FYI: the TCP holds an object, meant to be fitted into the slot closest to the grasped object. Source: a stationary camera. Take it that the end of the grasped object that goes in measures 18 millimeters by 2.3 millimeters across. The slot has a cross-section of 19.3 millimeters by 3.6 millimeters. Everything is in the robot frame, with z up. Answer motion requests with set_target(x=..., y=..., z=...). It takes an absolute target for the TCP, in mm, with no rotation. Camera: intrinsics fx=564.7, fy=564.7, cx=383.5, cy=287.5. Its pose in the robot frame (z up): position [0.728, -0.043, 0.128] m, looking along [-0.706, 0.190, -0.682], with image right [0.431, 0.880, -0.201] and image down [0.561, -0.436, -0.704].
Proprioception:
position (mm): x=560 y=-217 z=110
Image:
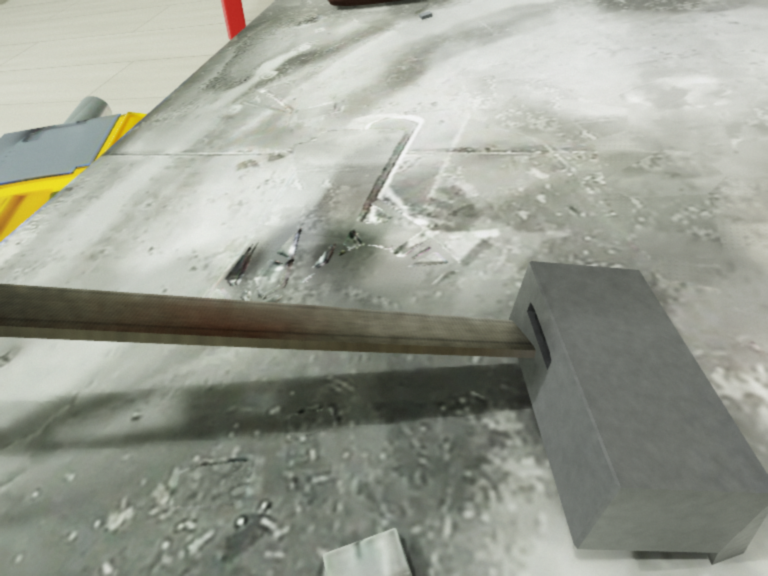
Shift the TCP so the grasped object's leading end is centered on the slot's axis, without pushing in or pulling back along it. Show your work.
Now at x=560 y=-217 z=110
Move by x=-2 y=1 z=0
x: 560 - 2 = 558
y: -217 + 1 = -216
z: 110 + 0 = 110
Final answer: set_target(x=558, y=-216, z=110)
